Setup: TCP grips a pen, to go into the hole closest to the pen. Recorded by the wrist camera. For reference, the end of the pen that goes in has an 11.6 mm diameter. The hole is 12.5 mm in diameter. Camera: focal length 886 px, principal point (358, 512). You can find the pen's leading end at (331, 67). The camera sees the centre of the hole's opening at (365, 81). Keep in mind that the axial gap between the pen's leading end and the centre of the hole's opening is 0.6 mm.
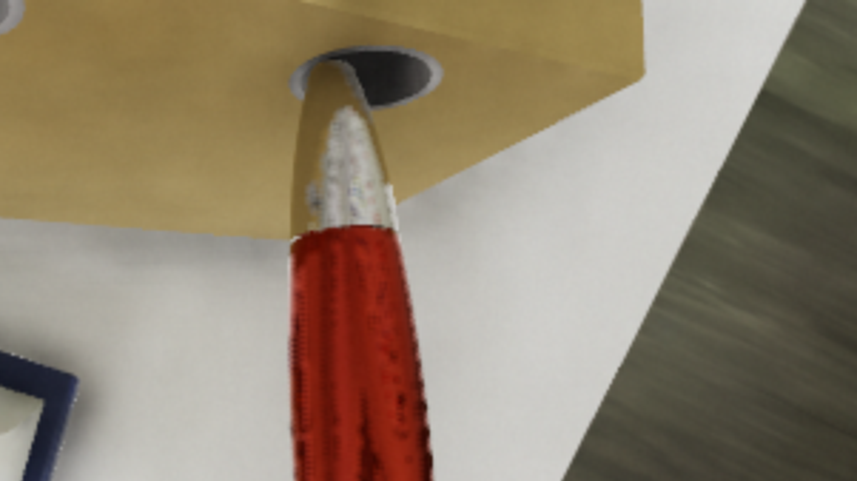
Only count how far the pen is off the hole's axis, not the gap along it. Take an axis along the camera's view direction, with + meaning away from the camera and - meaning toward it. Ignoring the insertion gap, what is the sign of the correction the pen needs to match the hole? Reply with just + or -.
+
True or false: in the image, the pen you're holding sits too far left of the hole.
True
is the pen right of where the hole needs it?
no
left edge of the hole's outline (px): (299, 85)
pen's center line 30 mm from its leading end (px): (357, 404)
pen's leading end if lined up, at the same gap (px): (366, 87)
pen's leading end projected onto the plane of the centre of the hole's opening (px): (331, 61)
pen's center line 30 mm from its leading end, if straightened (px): (353, 404)
